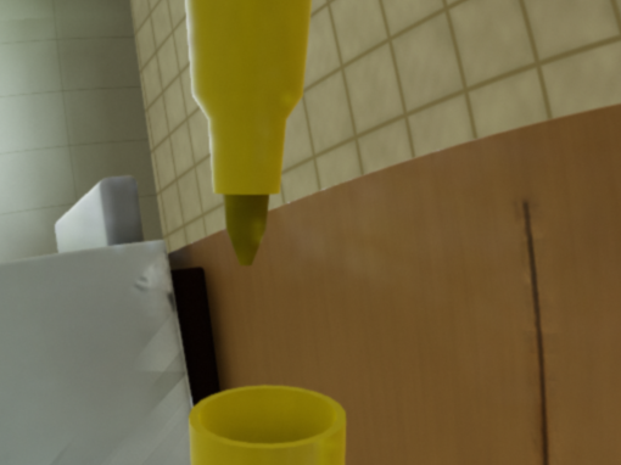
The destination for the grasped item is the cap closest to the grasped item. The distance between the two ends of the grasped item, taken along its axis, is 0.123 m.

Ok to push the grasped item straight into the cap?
Not yet. Shift the grasped item 2.9 mm toward the camera. Then slide it straight in.
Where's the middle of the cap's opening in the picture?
(267, 413)
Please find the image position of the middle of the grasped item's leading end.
(245, 264)
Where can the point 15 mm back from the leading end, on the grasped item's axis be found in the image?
(247, 82)
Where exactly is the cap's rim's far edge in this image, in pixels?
(266, 388)
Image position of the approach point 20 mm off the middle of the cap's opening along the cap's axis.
(265, 170)
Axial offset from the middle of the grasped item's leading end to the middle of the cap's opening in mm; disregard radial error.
12.1 mm
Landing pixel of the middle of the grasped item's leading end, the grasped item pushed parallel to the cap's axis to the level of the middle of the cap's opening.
(248, 400)
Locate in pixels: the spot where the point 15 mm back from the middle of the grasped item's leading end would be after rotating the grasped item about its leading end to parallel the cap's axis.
(242, 82)
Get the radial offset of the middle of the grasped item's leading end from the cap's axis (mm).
3.3 mm
